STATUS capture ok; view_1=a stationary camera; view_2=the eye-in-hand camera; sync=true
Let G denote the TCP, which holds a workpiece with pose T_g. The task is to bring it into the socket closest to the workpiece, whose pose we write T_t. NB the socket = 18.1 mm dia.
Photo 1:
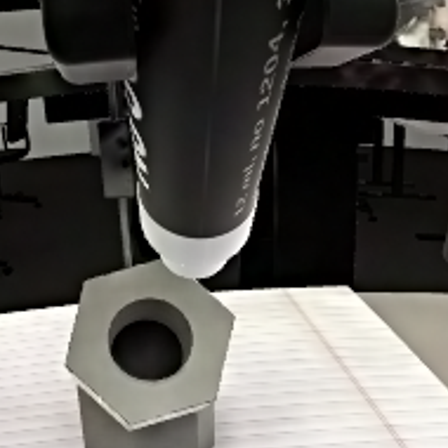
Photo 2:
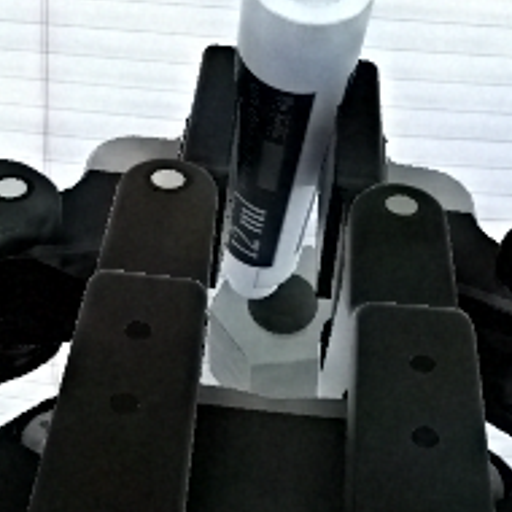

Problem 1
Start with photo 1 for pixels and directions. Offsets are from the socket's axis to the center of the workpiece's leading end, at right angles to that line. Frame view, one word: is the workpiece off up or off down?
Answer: up

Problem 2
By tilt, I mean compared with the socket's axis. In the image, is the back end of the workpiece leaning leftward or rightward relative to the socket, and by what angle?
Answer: Leftward, 4°

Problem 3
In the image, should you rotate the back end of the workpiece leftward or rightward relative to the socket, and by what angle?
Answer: Rightward, 4°

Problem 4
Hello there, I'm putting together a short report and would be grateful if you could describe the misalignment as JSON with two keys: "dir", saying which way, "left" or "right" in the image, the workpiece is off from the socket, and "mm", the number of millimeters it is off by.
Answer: {"dir": "right", "mm": 6}

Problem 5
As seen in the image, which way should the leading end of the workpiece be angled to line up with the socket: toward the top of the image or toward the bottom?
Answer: top

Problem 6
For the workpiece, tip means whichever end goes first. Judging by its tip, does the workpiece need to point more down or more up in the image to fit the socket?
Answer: up
